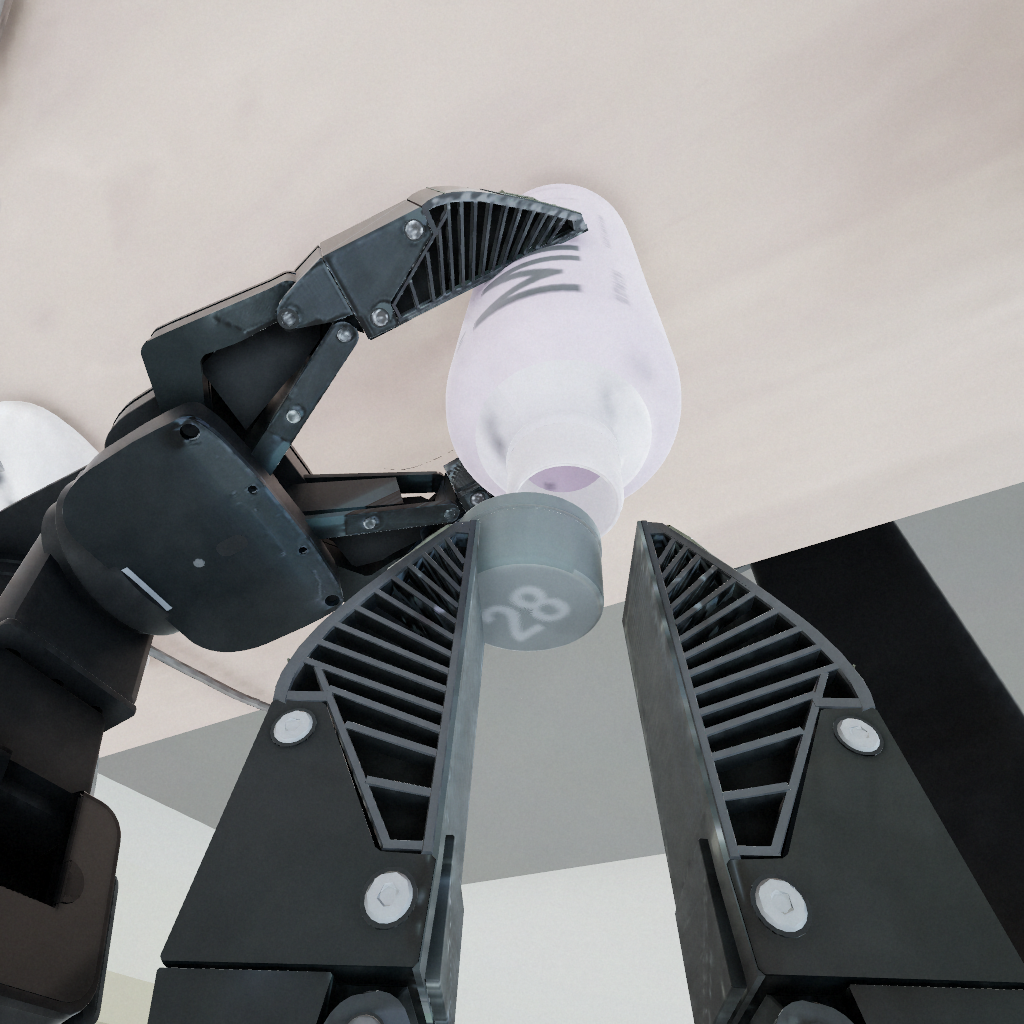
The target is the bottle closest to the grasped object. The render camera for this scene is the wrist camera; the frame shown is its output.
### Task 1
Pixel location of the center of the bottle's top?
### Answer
(564, 507)
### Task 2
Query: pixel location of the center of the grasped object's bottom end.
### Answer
(526, 544)
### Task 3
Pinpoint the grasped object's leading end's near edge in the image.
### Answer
(525, 490)
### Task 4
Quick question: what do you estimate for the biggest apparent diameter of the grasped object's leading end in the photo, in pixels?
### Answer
147
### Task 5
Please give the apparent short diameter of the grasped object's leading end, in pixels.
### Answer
99
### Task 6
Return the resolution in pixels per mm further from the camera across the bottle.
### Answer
3.6
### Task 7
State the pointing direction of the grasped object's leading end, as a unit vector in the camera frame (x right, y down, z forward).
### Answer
[0.03, -0.71, 0.71]
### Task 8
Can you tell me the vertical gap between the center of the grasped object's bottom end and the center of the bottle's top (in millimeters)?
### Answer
7.6
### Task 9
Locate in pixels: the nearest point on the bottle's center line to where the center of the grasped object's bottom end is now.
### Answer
(565, 531)
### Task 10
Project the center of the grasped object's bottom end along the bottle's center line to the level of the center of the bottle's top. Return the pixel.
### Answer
(527, 520)
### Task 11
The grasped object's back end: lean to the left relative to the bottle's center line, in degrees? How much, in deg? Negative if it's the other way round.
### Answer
-1.1
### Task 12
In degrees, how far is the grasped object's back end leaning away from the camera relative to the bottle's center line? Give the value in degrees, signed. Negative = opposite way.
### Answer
4.8
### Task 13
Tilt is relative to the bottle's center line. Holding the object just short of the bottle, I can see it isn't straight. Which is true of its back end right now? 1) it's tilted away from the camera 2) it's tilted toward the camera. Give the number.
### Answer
1
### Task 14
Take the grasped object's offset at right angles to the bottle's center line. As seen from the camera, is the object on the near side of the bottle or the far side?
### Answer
far
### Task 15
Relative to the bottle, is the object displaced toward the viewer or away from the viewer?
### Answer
Away from the viewer
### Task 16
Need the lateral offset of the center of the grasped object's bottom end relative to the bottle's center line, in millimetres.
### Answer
8.8
